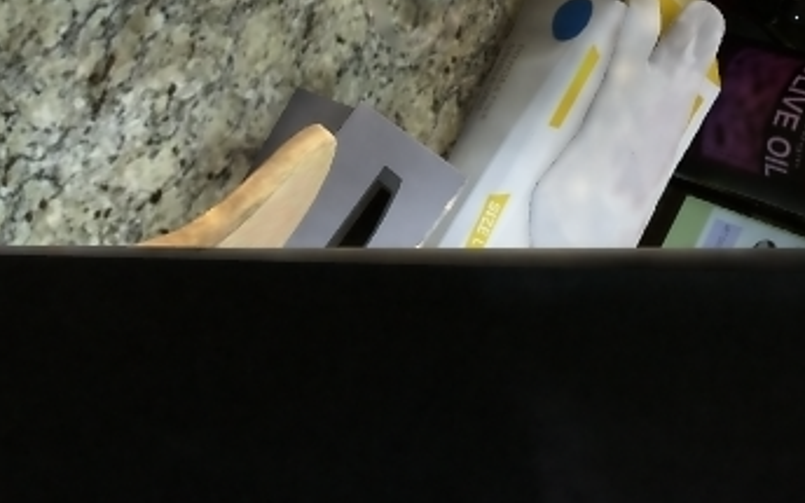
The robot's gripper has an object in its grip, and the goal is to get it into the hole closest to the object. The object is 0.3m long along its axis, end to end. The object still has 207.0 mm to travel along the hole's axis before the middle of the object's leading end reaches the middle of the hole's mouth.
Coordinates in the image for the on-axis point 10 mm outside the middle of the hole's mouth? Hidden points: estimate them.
(340, 250)

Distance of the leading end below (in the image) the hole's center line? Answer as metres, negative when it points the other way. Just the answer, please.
0.0011

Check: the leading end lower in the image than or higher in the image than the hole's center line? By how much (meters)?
Lower, 0.0011 m

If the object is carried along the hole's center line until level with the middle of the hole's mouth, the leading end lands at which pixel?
(342, 254)

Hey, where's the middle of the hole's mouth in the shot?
(342, 251)

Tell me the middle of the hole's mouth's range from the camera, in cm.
57.5 cm

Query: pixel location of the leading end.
(288, 224)

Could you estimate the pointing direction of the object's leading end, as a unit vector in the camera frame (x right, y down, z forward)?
[0.30, 0.05, 0.95]

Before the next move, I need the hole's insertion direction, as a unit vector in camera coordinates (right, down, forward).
[0.18, 0.18, 0.97]

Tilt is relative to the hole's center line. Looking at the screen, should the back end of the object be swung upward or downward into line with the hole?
upward

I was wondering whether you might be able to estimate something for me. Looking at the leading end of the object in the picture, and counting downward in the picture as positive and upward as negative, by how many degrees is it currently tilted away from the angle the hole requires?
-7.5°

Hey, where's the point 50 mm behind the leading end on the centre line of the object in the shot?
(240, 240)
